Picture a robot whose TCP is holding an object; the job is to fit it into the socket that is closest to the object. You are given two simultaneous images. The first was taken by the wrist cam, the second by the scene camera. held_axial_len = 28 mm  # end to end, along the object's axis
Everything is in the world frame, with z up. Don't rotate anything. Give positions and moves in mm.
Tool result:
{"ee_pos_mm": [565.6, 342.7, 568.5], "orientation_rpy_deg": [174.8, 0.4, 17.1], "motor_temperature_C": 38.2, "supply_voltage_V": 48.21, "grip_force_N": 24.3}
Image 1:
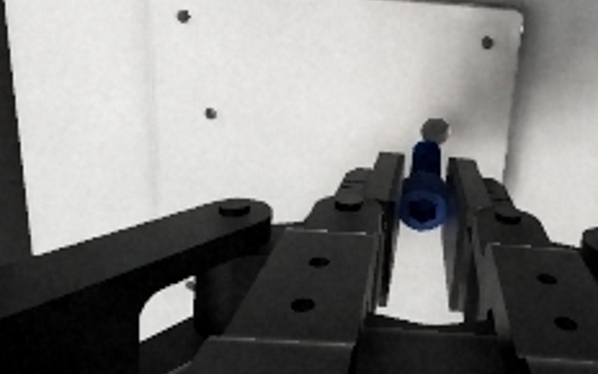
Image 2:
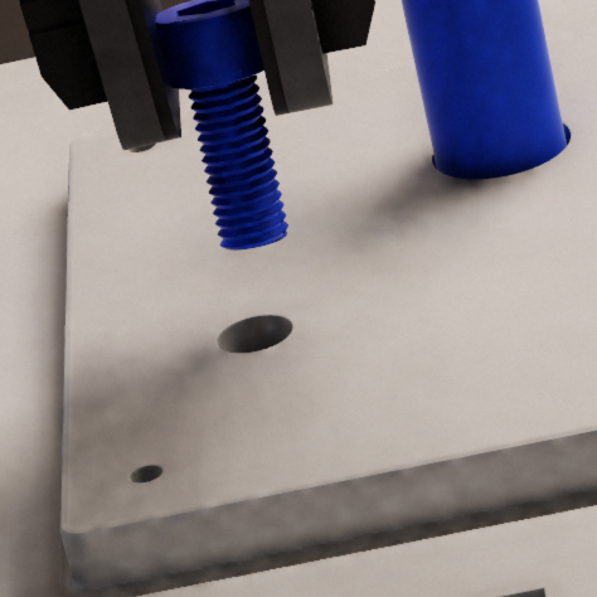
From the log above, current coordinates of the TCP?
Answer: [565.6, 342.7, 568.5]
